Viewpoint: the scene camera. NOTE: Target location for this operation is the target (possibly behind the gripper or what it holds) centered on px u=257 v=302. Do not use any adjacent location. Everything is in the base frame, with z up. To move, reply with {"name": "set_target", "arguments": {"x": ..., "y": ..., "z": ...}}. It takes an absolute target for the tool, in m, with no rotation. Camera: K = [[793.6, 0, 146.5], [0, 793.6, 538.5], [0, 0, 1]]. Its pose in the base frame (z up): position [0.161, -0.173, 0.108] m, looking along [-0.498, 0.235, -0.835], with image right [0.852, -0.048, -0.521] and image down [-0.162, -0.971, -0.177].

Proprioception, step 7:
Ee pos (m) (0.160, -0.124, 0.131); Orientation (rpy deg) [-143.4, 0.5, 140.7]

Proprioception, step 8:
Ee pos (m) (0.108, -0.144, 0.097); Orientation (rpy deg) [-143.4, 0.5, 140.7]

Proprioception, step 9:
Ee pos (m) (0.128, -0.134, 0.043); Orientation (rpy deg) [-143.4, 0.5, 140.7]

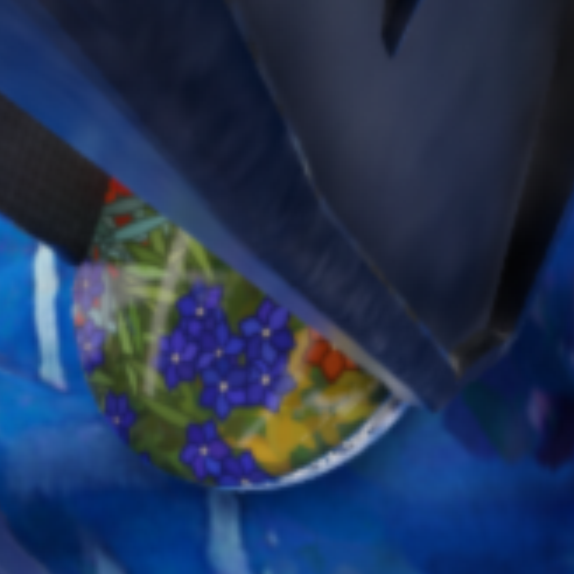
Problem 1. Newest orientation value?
[-143.4, 0.5, 140.7]
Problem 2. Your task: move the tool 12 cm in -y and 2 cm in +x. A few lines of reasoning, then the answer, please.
Now at (0.128, -0.134, 0.043)
Move by (0.020, -0.120, 0.000)
x: 0.128 + 0.020 = 0.148
y: -0.134 - 0.120 = -0.254
z: 0.043 + 0.000 = 0.043
So: {"name": "set_target", "arguments": {"x": 0.148, "y": -0.254, "z": 0.043}}
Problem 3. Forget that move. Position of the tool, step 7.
(0.160, -0.124, 0.131)
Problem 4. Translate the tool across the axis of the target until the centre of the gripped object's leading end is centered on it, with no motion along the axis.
{"name": "set_target", "arguments": {"x": 0.127, "y": -0.134, "z": 0.043}}
